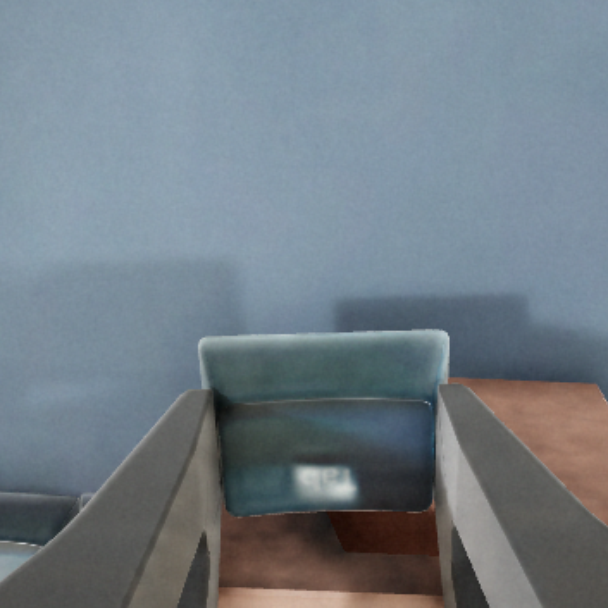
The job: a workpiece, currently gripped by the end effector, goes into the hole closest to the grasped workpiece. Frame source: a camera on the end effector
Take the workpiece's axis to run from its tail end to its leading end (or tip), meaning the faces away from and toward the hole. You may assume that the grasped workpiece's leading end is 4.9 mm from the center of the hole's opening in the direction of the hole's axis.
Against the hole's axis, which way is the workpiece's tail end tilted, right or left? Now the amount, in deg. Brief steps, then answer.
Leading end at [328, 491]
10 mm back along its center line: [325, 415]
If it were straight, that would be at [333, 413]
The difference has a component of 6.8 px left
At about 9.14 px/mm, that's 6.8 / 9.14 = 0.7 mm
Its tail end leans asin(0.7 / 10) = 4° that way, so its leading end points right
So: left, 4°
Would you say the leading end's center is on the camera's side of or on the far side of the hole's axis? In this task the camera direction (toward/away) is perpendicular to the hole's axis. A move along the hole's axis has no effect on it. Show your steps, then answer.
Leading end at [328, 491], hole at [446, 522]
Gap along the axis ≈ 4.9 mm
Pushed straight in, it lands at [325, 528]
Its miss has a component of 19.4 px towards the camera
Scale that way ≈ 5.1 px/mm
Offset = 19.4 / 5.1 = 3.8 mm
So: camera's side
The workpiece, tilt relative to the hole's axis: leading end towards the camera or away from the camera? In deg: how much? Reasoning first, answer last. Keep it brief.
If it were straight, the workpiece would be seen about 57° from end-on
It's seen about 54° from end-on
Its tail end leans 57 - 54 = 3° towards the camera, so its leading end points away from the camera
So: away, 3°
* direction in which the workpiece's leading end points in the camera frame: [0.03, 0.92, 0.38]
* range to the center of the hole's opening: 12.9 cm
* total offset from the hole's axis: 14.3 mm
